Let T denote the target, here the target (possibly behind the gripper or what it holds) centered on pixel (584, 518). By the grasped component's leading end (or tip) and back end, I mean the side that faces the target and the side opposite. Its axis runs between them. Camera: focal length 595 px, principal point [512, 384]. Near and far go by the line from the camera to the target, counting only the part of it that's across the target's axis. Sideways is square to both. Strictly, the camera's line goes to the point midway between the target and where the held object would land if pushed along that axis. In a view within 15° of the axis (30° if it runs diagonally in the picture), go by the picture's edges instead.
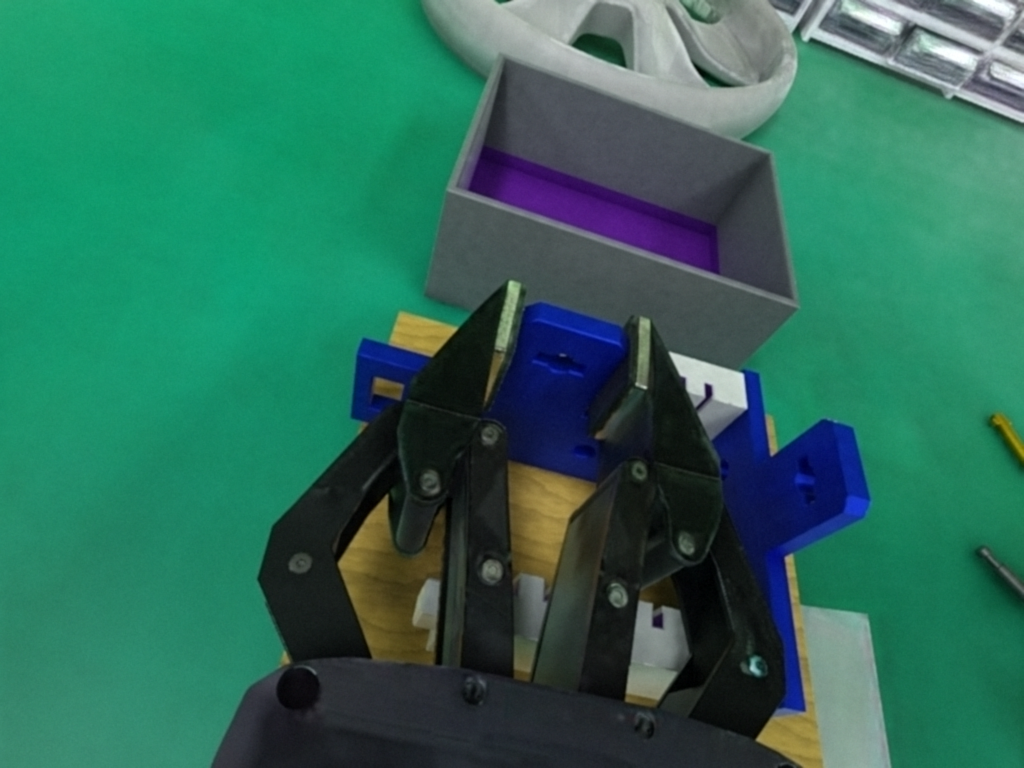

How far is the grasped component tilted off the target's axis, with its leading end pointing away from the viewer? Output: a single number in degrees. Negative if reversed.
0
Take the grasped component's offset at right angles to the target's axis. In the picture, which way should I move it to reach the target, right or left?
right
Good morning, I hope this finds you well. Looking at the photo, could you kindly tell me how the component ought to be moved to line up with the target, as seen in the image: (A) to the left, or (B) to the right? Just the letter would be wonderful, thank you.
B
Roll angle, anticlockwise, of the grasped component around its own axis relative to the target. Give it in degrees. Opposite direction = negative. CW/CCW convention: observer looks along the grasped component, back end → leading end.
0
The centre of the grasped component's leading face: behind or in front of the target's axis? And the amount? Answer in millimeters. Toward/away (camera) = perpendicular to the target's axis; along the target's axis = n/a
behind, 0.4 mm
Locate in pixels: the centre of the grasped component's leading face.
[506, 451]
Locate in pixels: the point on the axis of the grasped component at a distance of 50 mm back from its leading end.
[557, 362]
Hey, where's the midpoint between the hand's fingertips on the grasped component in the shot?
[562, 333]
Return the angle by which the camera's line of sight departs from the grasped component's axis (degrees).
31 degrees
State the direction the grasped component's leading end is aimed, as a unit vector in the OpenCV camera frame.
[-0.27, 0.55, 0.79]
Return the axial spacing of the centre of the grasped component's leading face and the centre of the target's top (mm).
2.8 mm
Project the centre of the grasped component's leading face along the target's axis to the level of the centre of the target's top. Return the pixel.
[504, 455]
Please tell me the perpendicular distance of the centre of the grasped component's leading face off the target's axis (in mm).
32.0 mm
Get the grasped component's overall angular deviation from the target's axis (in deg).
0 degrees
